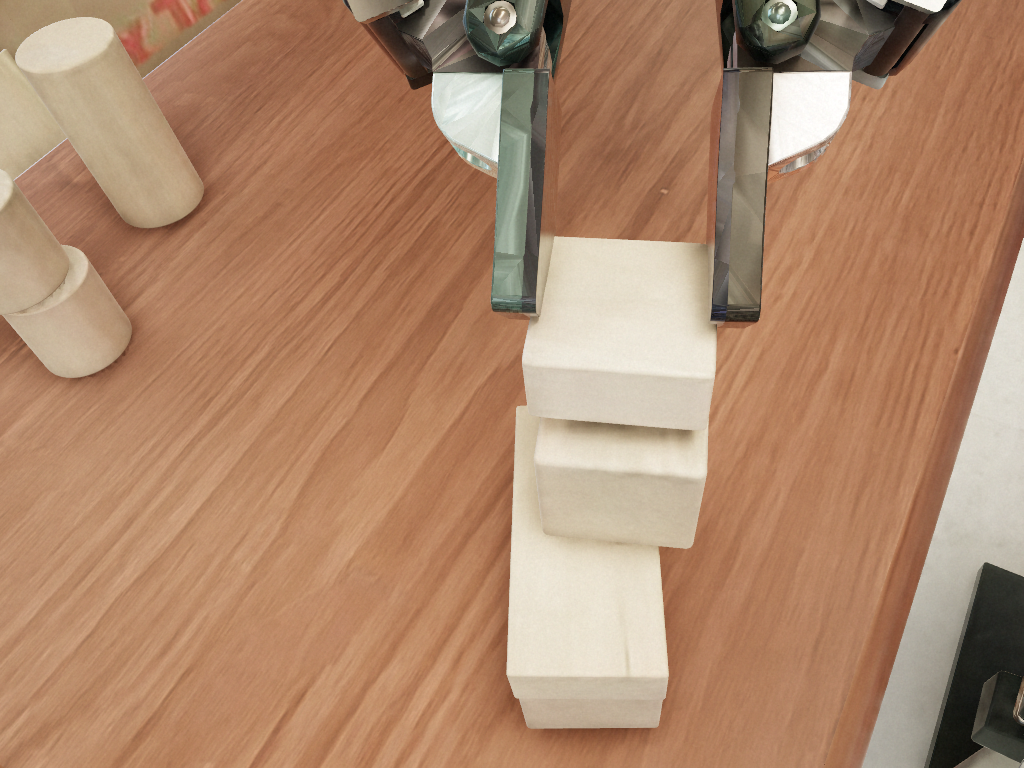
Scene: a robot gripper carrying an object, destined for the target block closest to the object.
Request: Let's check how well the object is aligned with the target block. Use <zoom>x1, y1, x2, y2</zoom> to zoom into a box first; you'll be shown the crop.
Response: <zoom>460, 220, 820, 580</zoom>
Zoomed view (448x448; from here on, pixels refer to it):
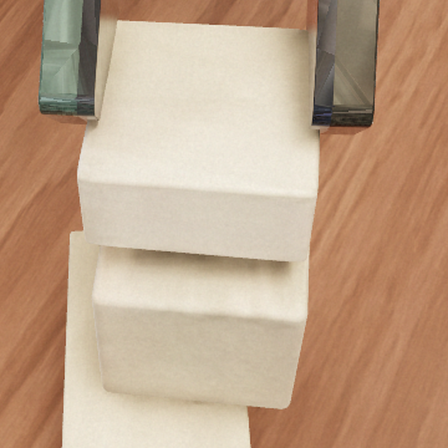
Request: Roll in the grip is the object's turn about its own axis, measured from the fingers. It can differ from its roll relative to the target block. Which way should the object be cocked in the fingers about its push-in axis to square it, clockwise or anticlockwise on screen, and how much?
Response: anticlockwise, 1.7°
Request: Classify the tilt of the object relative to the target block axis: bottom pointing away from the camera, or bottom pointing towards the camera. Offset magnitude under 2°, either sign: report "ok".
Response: ok
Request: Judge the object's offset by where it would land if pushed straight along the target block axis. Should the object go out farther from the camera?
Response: No
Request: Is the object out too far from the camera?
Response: Yes
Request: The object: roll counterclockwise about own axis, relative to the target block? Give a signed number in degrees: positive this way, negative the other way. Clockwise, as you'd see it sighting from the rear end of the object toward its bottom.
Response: -0.7
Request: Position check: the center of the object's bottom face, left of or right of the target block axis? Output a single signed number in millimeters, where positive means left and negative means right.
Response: +0.4
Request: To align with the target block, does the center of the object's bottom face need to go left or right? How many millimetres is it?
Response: Right, 0.4 mm
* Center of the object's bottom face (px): [203, 171]
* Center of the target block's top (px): [205, 218]
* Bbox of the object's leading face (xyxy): [82, 90, 313, 265]
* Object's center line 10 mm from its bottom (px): [203, 124]
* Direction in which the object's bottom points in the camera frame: [0.09, 0.61, 0.79]
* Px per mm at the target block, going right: 7.0
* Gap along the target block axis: 6.0 mm
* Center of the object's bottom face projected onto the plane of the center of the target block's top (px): [202, 196]
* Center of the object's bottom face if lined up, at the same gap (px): [205, 192]
